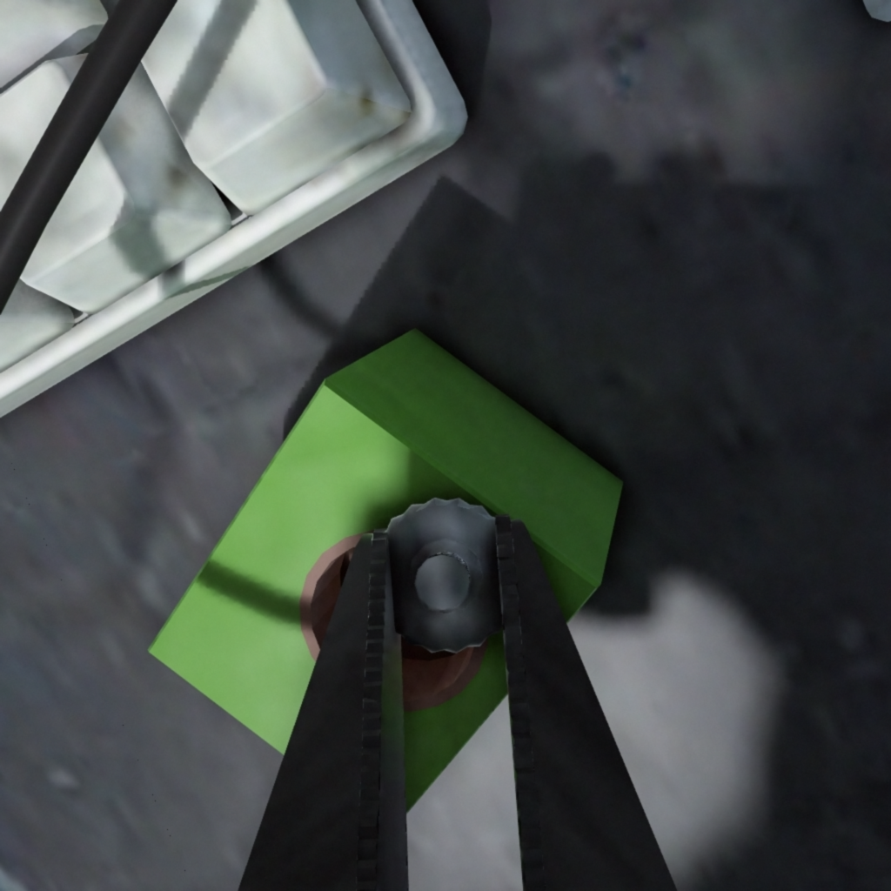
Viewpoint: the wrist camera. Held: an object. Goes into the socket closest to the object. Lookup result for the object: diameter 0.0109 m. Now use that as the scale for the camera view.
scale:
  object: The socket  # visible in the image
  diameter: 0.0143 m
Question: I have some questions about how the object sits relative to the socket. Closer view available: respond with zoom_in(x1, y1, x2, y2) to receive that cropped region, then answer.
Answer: zoom_in(220, 290, 720, 790)
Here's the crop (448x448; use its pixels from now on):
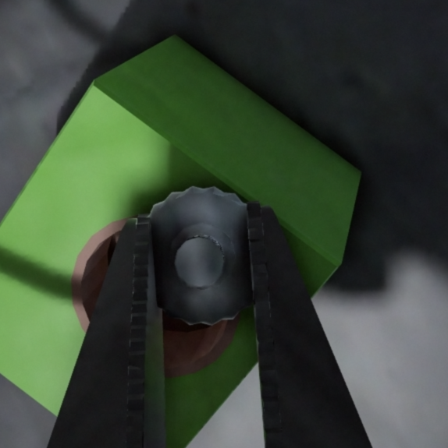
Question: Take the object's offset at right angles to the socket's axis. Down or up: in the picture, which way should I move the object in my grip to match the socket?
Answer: down
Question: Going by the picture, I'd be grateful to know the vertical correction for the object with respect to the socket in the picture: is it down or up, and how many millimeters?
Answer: Down, 7.3 mm
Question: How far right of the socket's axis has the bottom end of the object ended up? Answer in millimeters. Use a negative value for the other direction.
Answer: 6.0
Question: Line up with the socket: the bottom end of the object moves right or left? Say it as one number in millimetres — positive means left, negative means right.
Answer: 6.0
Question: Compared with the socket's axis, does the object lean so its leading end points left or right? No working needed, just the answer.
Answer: left
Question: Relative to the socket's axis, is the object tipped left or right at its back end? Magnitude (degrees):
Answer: right, 11°
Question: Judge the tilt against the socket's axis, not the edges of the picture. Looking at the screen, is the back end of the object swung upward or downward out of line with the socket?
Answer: upward
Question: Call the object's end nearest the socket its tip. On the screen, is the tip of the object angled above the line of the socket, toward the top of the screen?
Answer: No
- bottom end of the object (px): x=203, y=251
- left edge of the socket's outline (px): x=80, y=291
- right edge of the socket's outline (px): x=230, y=305
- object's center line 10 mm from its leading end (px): x=200, y=259
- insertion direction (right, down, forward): [0.23, -0.25, 0.94]
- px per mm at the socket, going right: 10.3
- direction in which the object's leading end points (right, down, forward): [0.03, 0.07, 1.00]
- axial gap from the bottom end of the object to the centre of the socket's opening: 5.3 mm
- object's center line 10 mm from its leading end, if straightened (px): x=173, y=301
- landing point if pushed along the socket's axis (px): x=217, y=230
